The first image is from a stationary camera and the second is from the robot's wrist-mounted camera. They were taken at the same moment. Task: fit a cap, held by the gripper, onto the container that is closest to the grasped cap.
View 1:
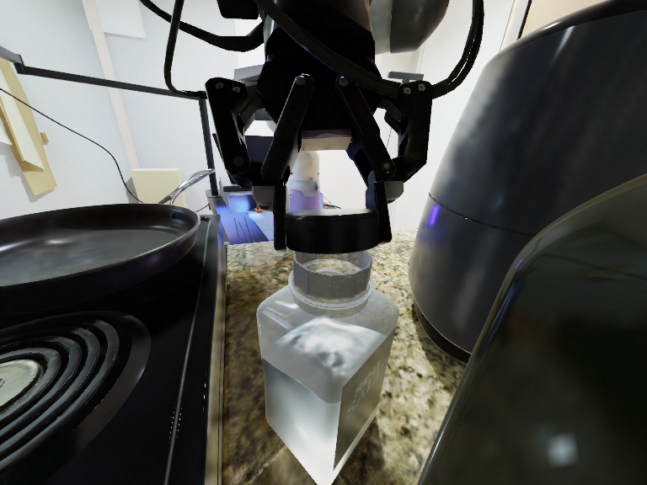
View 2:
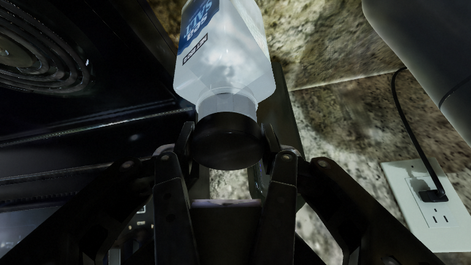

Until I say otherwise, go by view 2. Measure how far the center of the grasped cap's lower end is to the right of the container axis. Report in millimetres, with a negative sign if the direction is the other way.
0

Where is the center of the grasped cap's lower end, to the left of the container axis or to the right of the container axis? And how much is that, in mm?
0 mm

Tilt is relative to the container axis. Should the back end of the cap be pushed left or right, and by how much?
Right, 3°

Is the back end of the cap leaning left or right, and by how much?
Left, 3°

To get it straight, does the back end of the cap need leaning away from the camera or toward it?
Away from the camera

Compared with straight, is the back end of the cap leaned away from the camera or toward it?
Toward the camera
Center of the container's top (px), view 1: (332, 254)
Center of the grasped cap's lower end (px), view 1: (332, 243)
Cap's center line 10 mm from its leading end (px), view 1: (331, 226)
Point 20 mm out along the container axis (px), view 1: (334, 223)
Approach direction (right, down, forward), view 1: [-0.05, 0.91, 0.41]
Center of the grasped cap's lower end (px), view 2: (228, 135)
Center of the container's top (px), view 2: (228, 126)
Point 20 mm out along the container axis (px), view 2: (229, 149)
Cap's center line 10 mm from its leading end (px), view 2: (227, 145)
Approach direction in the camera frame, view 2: [-0.07, -0.91, 0.42]
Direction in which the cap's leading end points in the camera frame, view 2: [-0.01, -0.79, 0.62]
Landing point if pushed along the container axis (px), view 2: (227, 127)
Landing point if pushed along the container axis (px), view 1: (331, 254)
